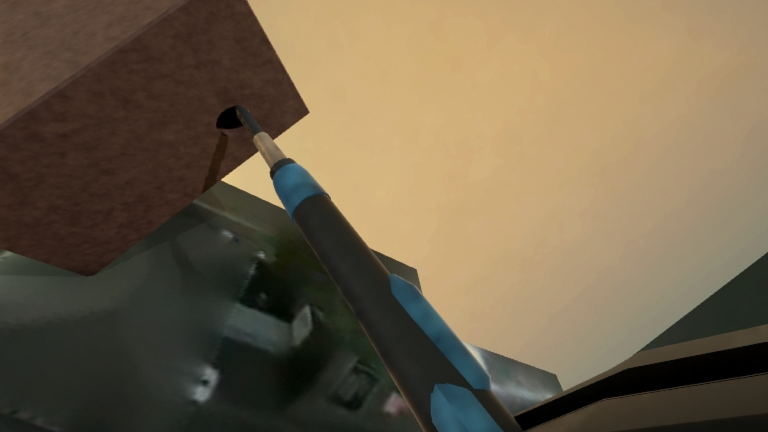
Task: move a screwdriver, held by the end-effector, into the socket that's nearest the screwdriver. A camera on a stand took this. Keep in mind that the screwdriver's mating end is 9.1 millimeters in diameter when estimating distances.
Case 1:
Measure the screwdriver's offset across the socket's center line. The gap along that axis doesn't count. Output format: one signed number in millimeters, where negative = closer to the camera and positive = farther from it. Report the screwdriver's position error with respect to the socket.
-5
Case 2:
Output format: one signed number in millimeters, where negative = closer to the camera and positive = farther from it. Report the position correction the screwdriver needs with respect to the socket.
5
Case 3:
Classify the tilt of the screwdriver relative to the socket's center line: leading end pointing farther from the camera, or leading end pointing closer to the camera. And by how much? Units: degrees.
farther, 1 deg
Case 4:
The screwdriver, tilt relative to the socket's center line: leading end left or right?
right
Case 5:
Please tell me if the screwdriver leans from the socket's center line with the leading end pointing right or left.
right
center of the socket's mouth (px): (234, 121)
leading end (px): (237, 107)
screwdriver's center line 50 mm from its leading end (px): (319, 219)
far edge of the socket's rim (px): (242, 132)
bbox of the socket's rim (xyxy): [215, 106, 251, 136]
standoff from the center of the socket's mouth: 2 mm
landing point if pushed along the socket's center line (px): (235, 103)
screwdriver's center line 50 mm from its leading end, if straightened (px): (327, 216)
